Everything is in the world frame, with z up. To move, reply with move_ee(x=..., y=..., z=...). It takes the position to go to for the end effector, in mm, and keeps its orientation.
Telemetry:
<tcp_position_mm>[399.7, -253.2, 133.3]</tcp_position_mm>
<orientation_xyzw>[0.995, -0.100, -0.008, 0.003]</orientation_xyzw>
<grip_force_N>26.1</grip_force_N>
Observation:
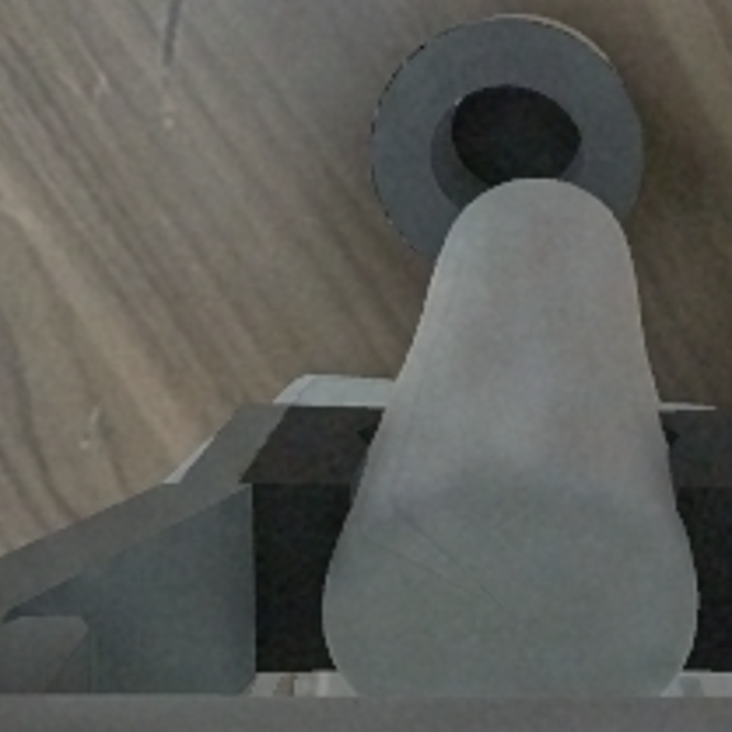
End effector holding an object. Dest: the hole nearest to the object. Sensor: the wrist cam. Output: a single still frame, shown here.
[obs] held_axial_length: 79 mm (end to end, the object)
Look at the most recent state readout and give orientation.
[0.995, -0.100, -0.008, 0.003]
